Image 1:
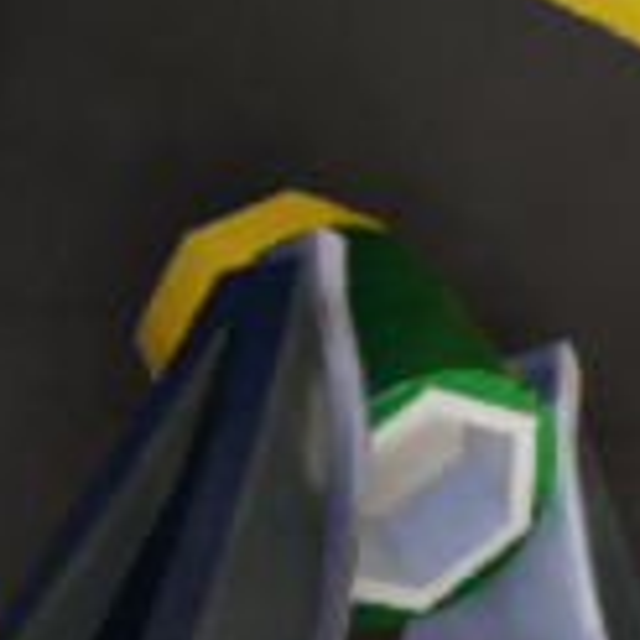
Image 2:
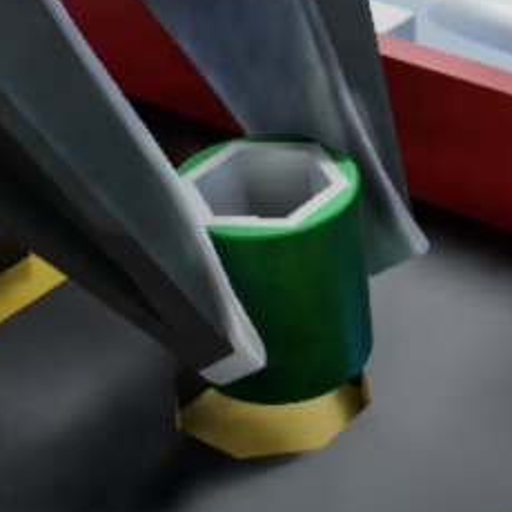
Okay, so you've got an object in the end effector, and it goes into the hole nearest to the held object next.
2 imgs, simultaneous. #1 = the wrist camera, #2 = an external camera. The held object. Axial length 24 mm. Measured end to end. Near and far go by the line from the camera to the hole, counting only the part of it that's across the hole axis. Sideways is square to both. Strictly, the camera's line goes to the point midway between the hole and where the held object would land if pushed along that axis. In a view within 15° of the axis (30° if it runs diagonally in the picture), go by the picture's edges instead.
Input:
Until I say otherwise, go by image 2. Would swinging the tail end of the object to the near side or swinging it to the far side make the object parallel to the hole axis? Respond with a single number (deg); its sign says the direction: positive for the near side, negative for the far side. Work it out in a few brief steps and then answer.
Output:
Leading end at (284, 347)
20 mm back along its center line: (266, 211)
If it were straight, that would be at (271, 210)
The difference has a component of 0.9 px to the near side
At about 4.68 px/mm, that's 0.9 / 4.68 = 0.2 mm
Its tail end leans asin(0.2 / 20) = 1° that way, so its leading end points to the far side
=> -1
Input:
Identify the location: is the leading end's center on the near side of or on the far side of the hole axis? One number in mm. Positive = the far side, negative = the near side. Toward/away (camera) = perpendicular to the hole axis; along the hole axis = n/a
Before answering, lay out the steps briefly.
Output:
Image 2: leading end at (284, 347), hole at (271, 389)
Image 1: leading end at (319, 336), hole at (277, 319)
Let g be the gap along the axis, d the offset away from image 2's camera, and s the offset to the right in image 2
s ≈ 2.0 mm
In image 2 it looks 5.0 mm out along the axis: 0.77 g + 0.64 d = 5.0
In image 1 it looks 2.3 mm across the axis (right is positive): -0.98 d + 0.19 s = 2.3
Solving: g = 8.1 mm, d = -2.0 mm
=> -2.0
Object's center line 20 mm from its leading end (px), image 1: (406, 471)
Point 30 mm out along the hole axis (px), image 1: (393, 513)
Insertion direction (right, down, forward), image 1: [-0.44, -0.33, 0.83]
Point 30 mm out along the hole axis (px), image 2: (251, 188)
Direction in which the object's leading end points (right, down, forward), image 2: [0.03, 0.80, 0.60]
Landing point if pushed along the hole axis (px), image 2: (288, 397)
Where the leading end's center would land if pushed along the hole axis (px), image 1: (292, 293)
